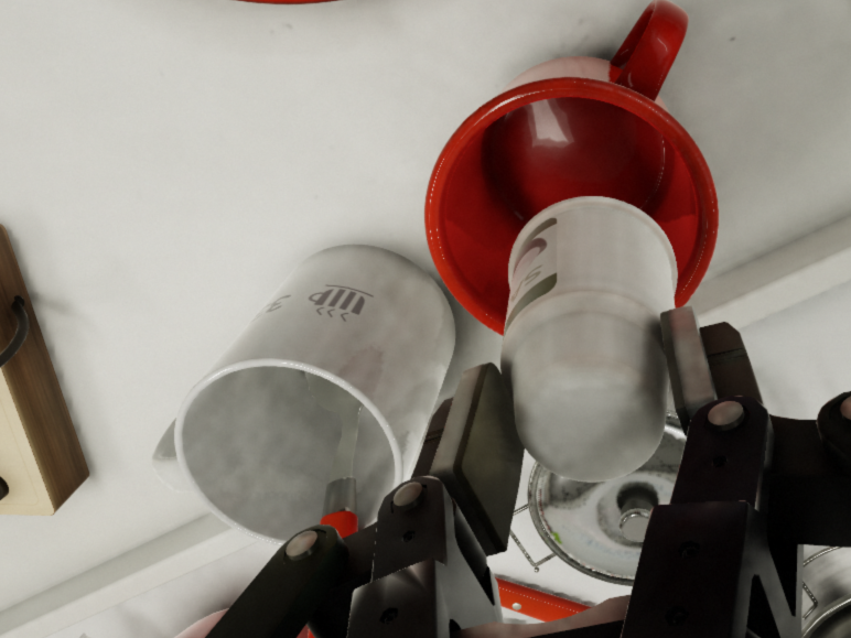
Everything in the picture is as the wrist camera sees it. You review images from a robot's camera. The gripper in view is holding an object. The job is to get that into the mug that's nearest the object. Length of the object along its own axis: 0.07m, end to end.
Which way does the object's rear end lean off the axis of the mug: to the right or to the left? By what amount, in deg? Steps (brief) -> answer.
Leading end at [592, 272]
50 mm back along its center line: [590, 374]
If it were straight, that would be at [587, 368]
The difference has a component of 3.0 px to the right
At about 4.7 px/mm, that's 3.0 / 4.7 = 0.6 mm
Its rear end leans asin(0.6 / 50) = 1° that way, so its leading end points to the left
So: 1° right
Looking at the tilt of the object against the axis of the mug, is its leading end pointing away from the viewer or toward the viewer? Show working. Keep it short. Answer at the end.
Leading end at [592, 272]
50 mm back along its center line: [590, 374]
If it were straight, that would be at [587, 368]
The difference has a component of 6.0 px away from the viewer
At about 4.03 px/mm, that's 6.0 / 4.03 = 1.5 mm
Its rear end leans asin(1.5 / 50) = 2° that way, so its leading end points toward the viewer
So: toward
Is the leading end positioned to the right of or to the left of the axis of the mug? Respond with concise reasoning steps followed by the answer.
Leading end at [592, 272], mug at [568, 228]
Gap along the axis ≈ 32.0 mm
Pushed straight in, it lands at [593, 230]
Its miss has a component of 25.2 px to the right
Scale that way ≈ 3.23 px/mm
Offset = 25.2 / 3.23 = 7.8 mm
So: right
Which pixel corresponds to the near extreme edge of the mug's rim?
[579, 95]
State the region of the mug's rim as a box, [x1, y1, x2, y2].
[437, 96, 703, 344]
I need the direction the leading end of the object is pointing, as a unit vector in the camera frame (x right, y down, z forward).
[0.08, -0.43, 0.90]
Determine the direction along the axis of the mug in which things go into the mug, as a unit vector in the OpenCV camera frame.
[0.09, -0.40, 0.91]
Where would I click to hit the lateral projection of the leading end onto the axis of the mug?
[563, 270]
